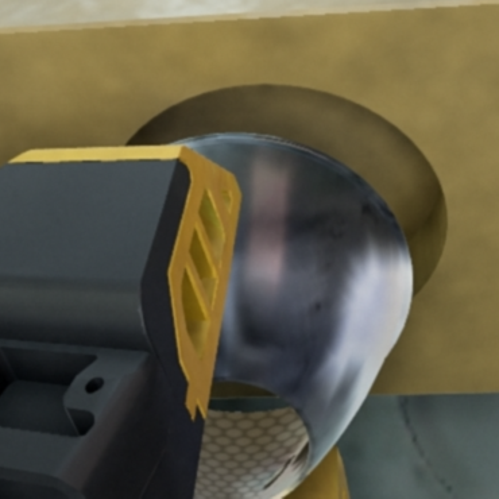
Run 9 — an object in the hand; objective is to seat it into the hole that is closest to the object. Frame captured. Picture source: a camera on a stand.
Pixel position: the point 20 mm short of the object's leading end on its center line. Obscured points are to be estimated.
(234, 347)
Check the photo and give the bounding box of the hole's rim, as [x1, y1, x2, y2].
[105, 83, 447, 344]
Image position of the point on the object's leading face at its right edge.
(410, 298)
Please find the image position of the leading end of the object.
(239, 284)
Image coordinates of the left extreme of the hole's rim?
(103, 205)
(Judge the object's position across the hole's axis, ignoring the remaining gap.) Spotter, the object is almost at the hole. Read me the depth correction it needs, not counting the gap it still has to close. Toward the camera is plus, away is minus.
+9.6 mm
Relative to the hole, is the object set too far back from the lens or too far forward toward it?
Too far back from the lens, 9.6 mm.
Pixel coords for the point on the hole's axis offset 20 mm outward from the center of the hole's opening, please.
(267, 292)
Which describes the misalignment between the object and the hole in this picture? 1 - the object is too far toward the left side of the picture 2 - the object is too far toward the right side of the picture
1
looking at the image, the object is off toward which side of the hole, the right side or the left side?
the left side
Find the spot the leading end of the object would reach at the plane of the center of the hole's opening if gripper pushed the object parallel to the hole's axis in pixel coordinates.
(242, 253)
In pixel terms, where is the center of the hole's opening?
(274, 224)
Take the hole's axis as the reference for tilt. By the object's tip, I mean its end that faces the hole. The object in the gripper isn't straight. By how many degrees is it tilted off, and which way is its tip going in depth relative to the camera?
9°, tip away from the camera
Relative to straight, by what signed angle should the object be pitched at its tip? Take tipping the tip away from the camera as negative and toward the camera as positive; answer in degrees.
+9°
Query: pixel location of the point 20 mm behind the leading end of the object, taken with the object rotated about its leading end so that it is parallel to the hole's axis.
(229, 358)
